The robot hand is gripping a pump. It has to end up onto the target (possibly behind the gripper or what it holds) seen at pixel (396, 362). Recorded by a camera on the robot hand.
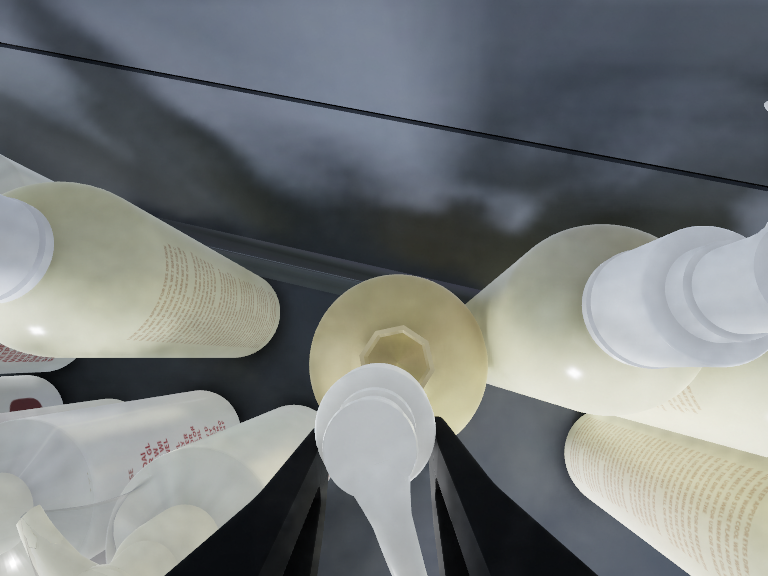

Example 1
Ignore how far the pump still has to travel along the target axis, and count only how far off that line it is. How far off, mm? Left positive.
5.0 mm
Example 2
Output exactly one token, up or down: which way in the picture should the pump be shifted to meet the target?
up
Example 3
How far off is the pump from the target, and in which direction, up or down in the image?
14.6 mm down
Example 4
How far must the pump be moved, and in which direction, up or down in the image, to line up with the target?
14.6 mm up
